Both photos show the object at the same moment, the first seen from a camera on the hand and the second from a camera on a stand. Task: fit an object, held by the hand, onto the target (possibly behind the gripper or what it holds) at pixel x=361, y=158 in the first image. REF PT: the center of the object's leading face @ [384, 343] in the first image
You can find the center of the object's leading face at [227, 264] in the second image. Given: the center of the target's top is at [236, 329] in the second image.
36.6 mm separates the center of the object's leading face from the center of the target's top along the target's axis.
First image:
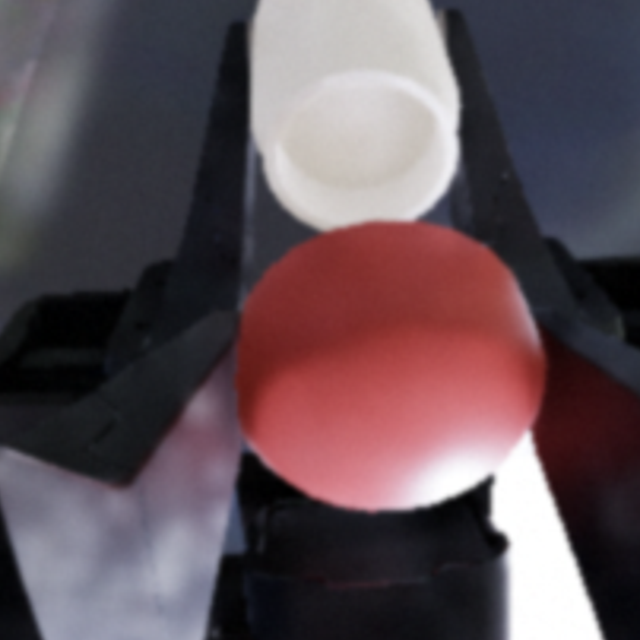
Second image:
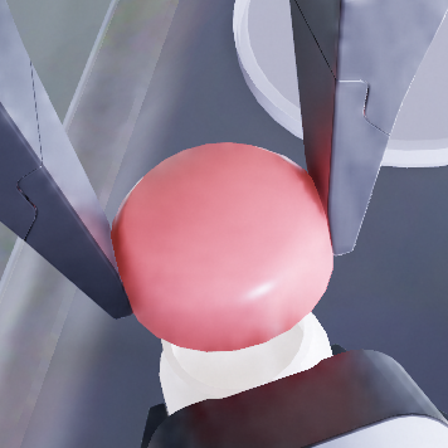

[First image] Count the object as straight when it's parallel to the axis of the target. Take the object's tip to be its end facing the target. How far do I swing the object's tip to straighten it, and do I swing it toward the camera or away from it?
6°, toward the camera
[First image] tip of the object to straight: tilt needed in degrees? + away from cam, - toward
-6°
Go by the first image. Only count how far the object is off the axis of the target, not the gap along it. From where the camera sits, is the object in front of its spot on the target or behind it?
behind
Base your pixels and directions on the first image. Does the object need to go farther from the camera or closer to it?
Closer to the camera, by 7.8 mm.
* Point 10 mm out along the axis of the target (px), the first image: [366, 191]
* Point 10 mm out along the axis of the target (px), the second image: [231, 305]
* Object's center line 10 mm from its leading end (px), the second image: [218, 231]
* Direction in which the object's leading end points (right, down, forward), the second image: [0.18, 0.69, 0.71]
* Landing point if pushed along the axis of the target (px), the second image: [249, 357]
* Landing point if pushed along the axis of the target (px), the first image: [364, 195]
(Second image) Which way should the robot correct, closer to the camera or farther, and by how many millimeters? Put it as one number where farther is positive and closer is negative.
+7.7 mm
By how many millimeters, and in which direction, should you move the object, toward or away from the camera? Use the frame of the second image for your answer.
7.7 mm away from the camera
